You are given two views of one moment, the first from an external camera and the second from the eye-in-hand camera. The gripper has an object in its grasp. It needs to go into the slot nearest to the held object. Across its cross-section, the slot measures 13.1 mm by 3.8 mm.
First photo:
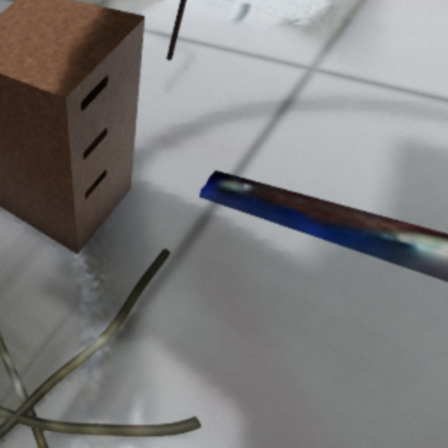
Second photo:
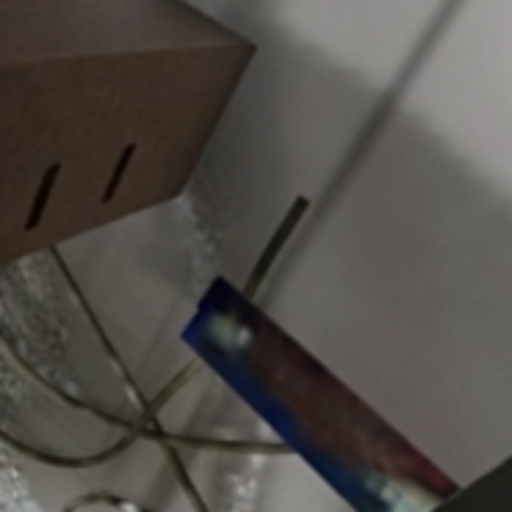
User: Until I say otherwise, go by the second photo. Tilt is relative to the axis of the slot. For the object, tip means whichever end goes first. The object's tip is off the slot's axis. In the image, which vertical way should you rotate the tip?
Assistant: Down
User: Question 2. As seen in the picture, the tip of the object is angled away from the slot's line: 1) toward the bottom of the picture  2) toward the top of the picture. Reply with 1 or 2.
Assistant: 2
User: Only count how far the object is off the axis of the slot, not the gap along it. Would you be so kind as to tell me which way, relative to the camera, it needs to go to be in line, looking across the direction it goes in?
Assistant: Away from the camera
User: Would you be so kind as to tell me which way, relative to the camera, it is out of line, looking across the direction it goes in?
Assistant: Toward the camera
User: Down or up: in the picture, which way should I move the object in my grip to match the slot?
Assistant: down
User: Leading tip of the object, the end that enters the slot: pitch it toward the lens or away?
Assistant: Toward the lens
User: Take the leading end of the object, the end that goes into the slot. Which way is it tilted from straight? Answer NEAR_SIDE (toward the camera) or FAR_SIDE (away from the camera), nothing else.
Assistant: FAR_SIDE
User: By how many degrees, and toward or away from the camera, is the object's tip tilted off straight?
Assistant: 8 degrees, away from the camera.
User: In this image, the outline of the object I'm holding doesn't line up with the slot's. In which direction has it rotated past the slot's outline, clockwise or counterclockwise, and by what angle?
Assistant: Clockwise, 15°.
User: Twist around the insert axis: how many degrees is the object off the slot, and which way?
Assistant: 15°, clockwise
